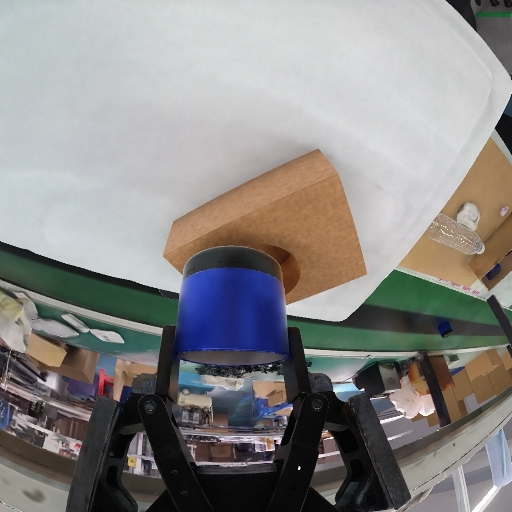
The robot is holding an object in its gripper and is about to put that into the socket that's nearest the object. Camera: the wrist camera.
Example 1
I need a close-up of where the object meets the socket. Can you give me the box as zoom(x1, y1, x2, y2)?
zoom(60, 120, 350, 410)
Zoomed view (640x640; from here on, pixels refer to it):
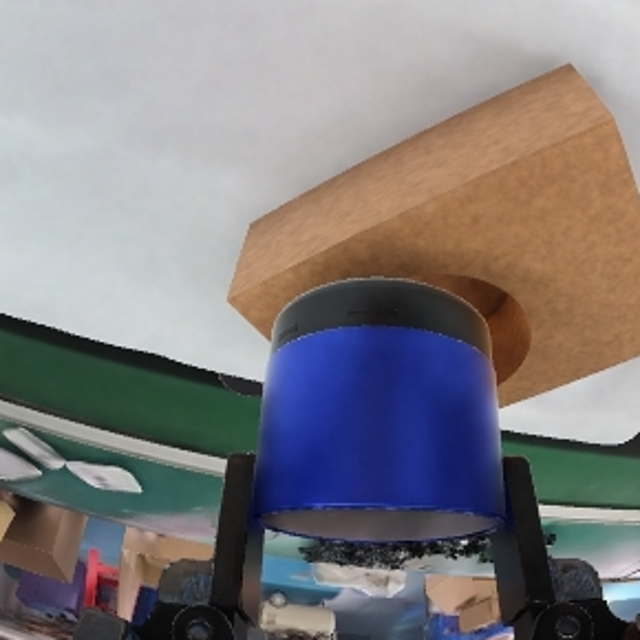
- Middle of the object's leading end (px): (381, 328)
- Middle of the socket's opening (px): (435, 348)
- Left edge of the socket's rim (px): (338, 352)
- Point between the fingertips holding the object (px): (377, 458)
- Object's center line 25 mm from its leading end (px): (379, 415)
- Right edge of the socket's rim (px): (531, 343)
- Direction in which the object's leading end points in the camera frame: [-0.03, -0.85, 0.53]
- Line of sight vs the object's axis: 61°
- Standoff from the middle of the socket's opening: 13.6 mm
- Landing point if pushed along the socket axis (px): (381, 294)
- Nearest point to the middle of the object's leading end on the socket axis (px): (438, 381)
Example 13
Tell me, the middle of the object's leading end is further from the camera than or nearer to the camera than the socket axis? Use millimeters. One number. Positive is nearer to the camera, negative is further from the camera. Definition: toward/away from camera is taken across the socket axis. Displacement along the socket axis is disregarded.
+24.2
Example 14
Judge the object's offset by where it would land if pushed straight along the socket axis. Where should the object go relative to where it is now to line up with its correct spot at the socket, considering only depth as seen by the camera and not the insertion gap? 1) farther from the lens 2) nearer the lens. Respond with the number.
1
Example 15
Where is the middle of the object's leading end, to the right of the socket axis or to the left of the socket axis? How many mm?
15.7 mm left
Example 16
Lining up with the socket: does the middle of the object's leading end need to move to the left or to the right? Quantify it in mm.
15.7 mm right
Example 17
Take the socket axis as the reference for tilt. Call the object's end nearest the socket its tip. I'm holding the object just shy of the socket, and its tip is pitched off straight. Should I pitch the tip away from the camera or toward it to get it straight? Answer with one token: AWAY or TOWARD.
AWAY
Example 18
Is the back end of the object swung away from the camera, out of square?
Yes
